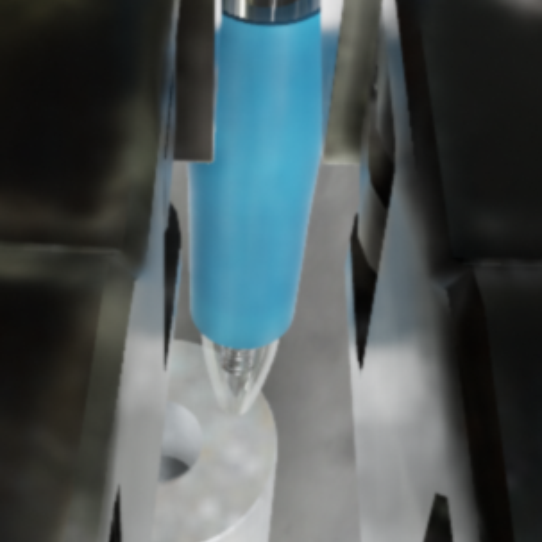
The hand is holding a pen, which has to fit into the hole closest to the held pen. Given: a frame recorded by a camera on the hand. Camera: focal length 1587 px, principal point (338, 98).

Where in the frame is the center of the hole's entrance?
(156, 440)
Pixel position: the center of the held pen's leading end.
(235, 400)
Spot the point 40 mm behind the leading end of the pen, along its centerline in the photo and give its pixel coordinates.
(256, 112)
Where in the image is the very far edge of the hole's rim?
(158, 399)
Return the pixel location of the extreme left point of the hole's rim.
(110, 440)
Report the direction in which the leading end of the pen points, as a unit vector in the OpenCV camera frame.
[-0.09, 0.73, 0.68]
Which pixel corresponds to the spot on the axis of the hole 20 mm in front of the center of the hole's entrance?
(154, 338)
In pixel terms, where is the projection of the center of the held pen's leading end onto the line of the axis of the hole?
(155, 396)
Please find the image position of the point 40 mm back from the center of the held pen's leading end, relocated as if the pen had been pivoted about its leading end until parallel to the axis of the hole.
(249, 153)
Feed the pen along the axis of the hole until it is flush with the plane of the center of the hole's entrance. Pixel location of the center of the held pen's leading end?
(233, 444)
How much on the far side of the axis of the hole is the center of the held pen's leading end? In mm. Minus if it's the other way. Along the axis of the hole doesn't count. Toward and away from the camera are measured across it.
-0.5
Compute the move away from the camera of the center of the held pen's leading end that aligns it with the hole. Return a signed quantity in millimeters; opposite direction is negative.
0.5
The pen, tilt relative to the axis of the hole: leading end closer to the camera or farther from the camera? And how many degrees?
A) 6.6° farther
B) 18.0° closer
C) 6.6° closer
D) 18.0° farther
C
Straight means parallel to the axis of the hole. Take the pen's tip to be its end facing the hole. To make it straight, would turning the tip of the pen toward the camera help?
No
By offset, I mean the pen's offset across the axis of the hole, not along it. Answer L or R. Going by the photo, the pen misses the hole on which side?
R
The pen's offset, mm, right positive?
8.0 mm
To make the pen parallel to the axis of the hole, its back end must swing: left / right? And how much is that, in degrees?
left, 0.8°
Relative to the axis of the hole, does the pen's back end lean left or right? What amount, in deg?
right, 0.8°
